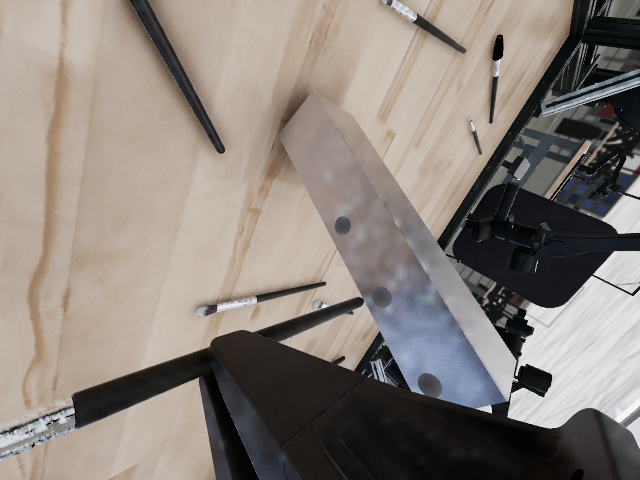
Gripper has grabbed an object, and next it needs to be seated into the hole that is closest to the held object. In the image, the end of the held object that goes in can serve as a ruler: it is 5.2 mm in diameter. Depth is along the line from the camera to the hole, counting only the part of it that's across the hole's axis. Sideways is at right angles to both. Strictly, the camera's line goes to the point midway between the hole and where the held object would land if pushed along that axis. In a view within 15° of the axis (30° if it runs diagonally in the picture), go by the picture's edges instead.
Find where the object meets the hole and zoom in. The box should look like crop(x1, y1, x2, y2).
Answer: crop(300, 260, 410, 370)
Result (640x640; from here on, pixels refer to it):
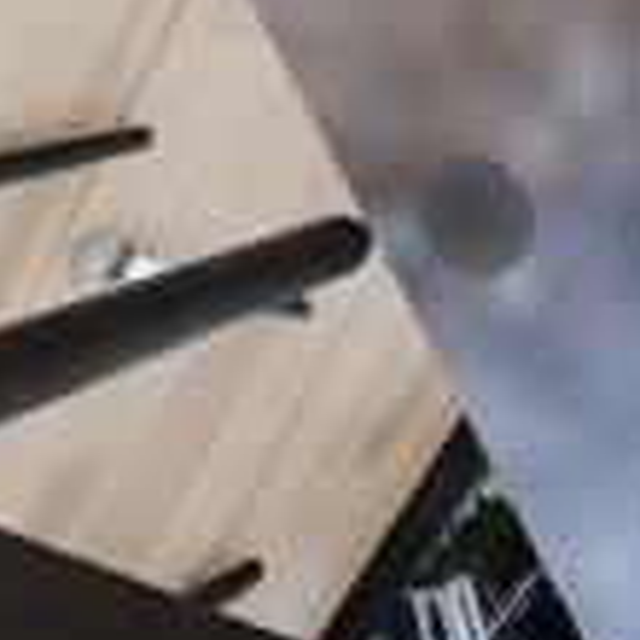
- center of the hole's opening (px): (474, 216)
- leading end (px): (357, 237)
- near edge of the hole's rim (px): (528, 197)
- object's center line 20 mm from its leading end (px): (219, 291)
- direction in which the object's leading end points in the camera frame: [0.62, -0.02, 0.78]
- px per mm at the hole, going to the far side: 11.0
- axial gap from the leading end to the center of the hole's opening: 3.0 mm
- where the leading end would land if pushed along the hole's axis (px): (375, 231)
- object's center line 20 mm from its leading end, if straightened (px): (218, 285)
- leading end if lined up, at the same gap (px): (457, 223)
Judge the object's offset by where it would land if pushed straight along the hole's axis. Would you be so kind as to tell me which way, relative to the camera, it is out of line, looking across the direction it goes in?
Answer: Away from the camera
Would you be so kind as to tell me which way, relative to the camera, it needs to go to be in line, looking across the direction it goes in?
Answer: Toward the camera
